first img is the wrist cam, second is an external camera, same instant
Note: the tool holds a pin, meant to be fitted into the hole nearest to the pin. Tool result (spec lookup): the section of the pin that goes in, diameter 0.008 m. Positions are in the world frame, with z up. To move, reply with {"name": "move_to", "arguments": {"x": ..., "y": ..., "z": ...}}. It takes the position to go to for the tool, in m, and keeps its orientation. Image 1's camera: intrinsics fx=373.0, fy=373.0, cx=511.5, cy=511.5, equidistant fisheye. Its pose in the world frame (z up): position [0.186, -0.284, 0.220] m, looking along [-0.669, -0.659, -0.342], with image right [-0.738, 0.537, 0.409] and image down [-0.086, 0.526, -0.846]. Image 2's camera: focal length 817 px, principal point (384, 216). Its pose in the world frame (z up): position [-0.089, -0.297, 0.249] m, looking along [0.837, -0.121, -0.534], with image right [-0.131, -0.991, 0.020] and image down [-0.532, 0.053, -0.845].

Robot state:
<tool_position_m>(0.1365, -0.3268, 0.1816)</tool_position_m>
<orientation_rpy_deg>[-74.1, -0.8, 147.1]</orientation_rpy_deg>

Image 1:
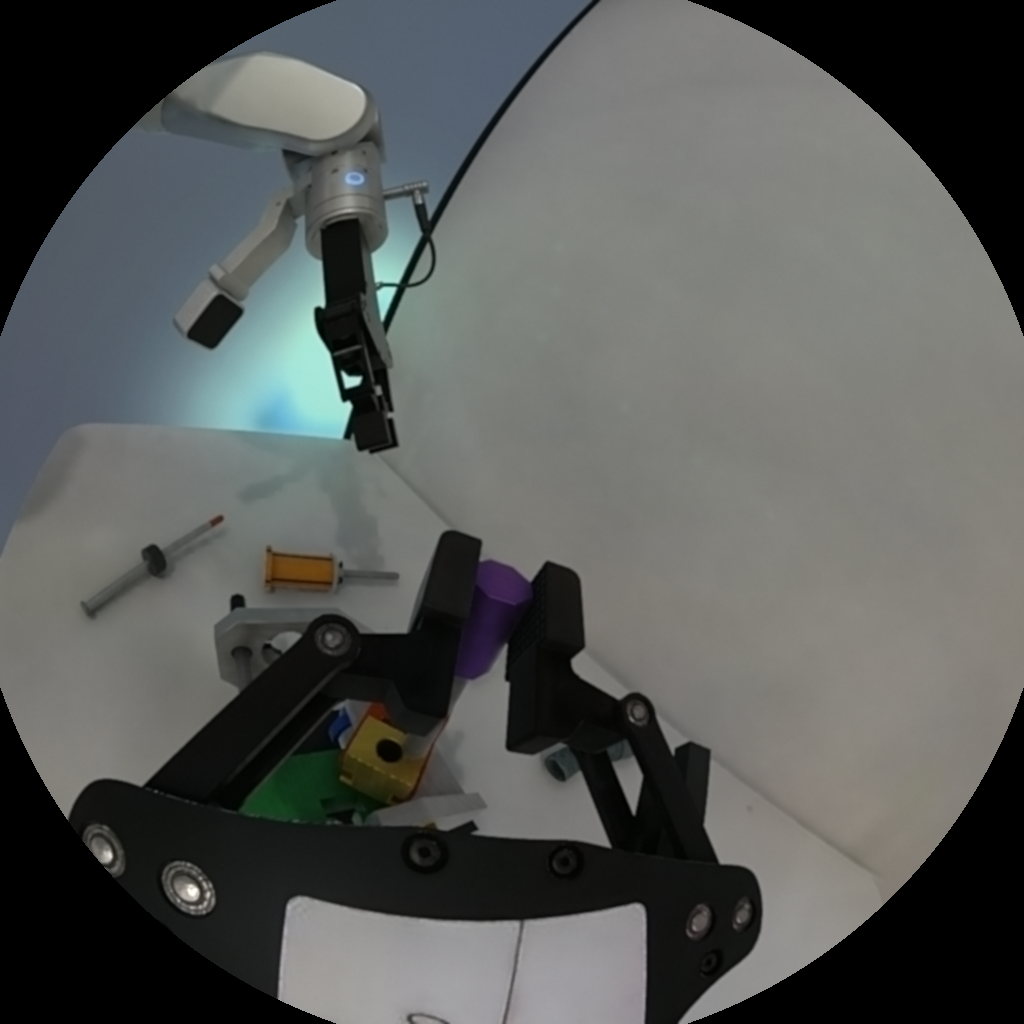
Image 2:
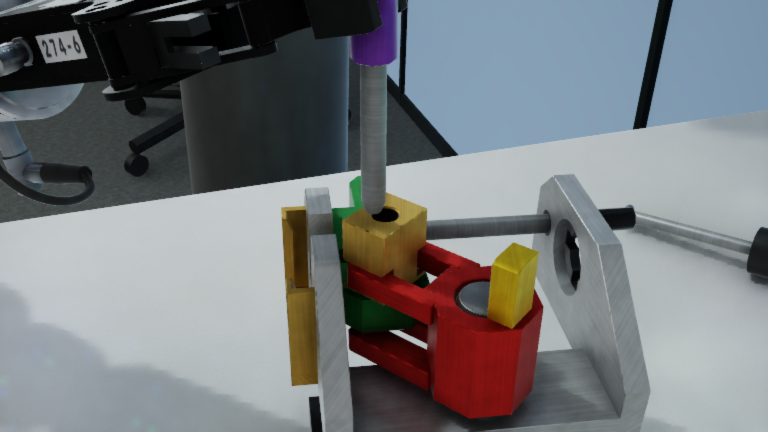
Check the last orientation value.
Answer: [-74.1, -0.8, 147.1]
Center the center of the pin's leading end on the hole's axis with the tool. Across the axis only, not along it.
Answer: {"name": "move_to", "arguments": {"x": 0.1415, "y": -0.3314, "z": 0.1816}}
